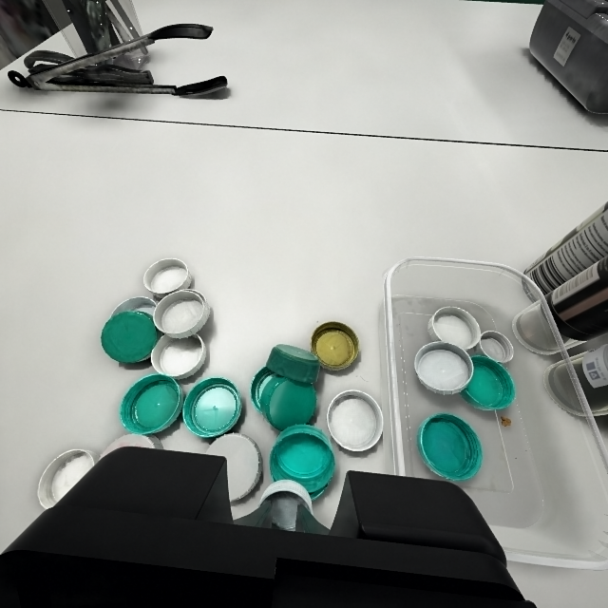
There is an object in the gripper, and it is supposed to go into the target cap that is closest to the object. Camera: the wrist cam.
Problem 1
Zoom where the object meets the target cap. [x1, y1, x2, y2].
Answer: [210, 380, 390, 560]
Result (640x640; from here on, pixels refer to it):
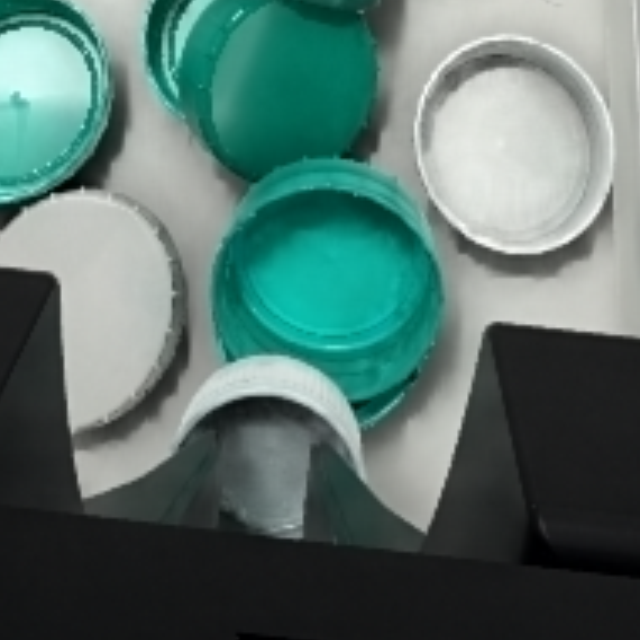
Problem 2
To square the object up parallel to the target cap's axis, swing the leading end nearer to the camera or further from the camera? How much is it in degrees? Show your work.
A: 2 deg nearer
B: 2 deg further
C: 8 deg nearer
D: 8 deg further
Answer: If it were straight, the object would be seen about 44° from end-on
It's seen about 36° from end-on
Its back end leans 44 - 36 = 8° nearer to the camera, so its leading end points further from the camera
=> C
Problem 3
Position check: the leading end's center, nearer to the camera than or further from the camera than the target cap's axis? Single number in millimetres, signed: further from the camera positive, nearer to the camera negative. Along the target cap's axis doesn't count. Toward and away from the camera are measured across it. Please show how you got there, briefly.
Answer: Leading end at (271, 439), target cap at (325, 297)
Gap along the axis ≈ 27.3 mm
Pushed straight in, it lands at (290, 305)
Its miss has a component of 12.6 px further from the camera
Scale that way ≈ 5.31 px/mm
Offset = 12.6 / 5.31 = 2.4 mm
=> +2.4
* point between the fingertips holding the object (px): (270, 466)
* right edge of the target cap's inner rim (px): (438, 314)
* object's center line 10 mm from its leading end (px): (263, 494)
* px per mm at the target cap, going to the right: 5.8
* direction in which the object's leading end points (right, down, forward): [0.04, 0.02, 1.00]
